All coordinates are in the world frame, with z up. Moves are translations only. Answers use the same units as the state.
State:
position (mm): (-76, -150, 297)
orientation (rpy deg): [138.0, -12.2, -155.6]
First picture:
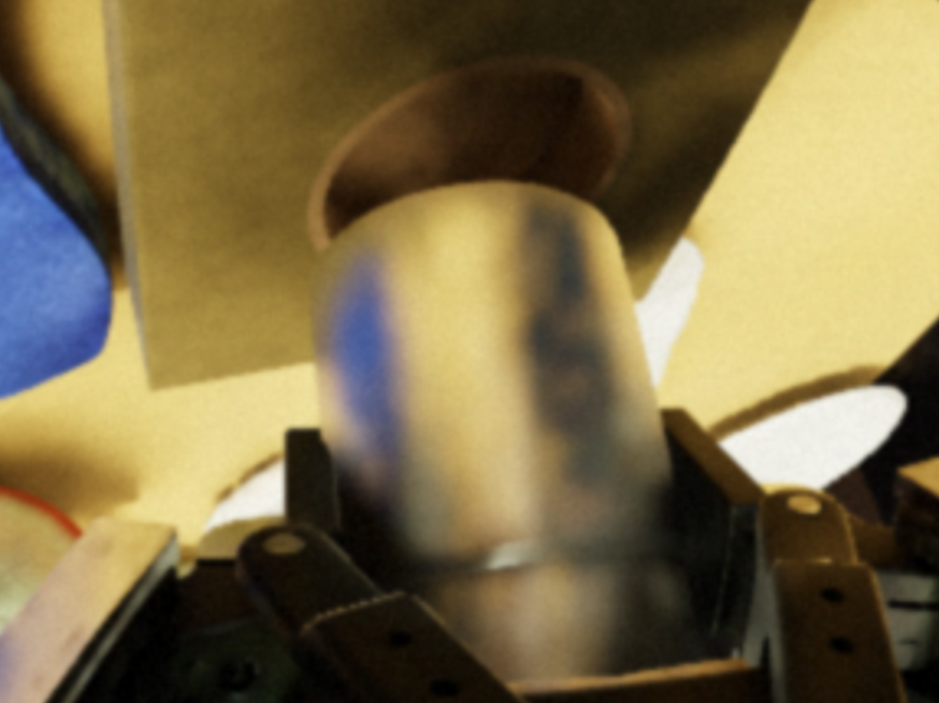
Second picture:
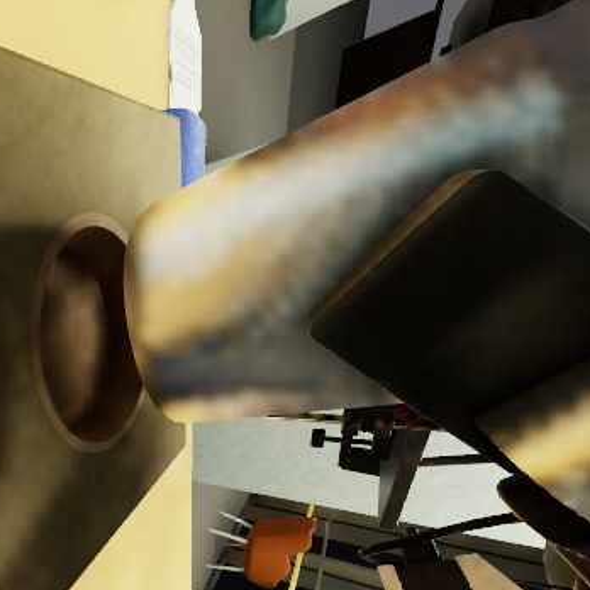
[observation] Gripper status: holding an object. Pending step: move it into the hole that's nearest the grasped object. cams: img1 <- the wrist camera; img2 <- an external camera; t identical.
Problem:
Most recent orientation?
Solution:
[138.0, -12.2, -155.6]

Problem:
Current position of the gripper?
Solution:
(-76, -150, 297)

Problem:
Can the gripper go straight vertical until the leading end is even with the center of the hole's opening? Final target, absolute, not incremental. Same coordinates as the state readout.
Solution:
(-76, -150, 285)
